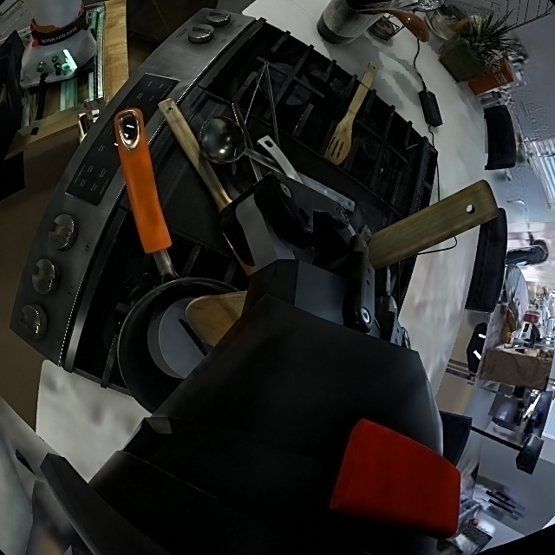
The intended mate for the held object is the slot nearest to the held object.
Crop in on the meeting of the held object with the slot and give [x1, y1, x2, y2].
[160, 290, 260, 390]
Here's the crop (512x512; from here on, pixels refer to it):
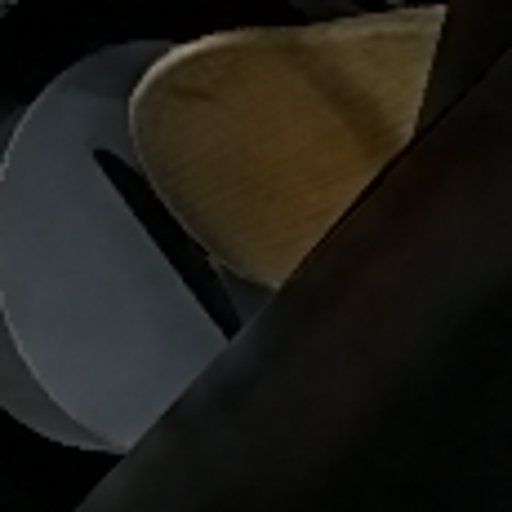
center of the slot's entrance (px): [179, 247]
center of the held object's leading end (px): [180, 211]
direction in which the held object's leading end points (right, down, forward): [-0.75, 0.36, 0.55]
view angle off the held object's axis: 36 degrees
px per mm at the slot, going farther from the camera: 3.7
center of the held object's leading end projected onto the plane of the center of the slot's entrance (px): [166, 213]
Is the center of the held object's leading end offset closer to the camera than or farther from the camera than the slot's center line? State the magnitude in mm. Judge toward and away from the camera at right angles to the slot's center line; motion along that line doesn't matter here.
closer, 2 mm
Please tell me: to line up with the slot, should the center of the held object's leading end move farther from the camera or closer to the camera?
farther
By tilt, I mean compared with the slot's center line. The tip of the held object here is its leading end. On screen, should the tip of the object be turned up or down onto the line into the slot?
up
